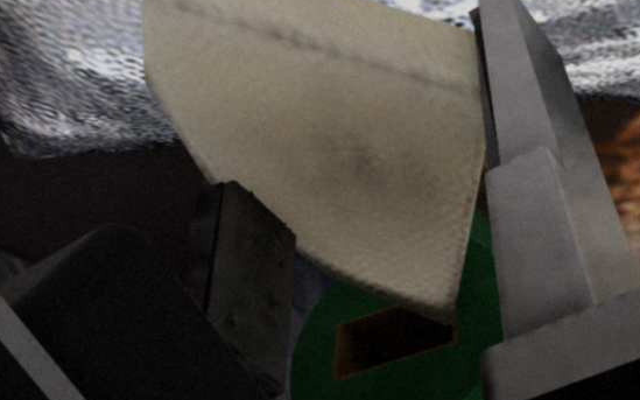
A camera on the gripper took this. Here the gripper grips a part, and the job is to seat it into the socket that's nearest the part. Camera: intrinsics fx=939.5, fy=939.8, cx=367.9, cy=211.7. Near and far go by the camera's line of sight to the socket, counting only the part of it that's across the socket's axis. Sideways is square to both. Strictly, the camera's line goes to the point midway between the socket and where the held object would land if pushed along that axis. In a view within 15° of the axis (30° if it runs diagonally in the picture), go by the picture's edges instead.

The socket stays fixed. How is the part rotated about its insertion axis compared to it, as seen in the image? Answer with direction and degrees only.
clockwise 9 degrees
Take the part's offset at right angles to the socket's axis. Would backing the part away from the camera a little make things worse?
No
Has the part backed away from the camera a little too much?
No
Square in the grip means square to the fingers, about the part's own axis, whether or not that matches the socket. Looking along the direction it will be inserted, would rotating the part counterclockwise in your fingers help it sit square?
Yes
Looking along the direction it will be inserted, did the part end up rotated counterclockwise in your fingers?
No
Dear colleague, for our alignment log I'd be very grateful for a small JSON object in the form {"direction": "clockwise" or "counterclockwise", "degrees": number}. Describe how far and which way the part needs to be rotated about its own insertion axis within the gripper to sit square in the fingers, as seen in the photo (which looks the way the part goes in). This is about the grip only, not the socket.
{"direction": "counterclockwise", "degrees": 11}
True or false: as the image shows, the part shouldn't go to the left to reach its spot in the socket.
False
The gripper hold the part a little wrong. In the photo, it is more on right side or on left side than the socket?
Right side
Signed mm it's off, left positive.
-12.2 mm
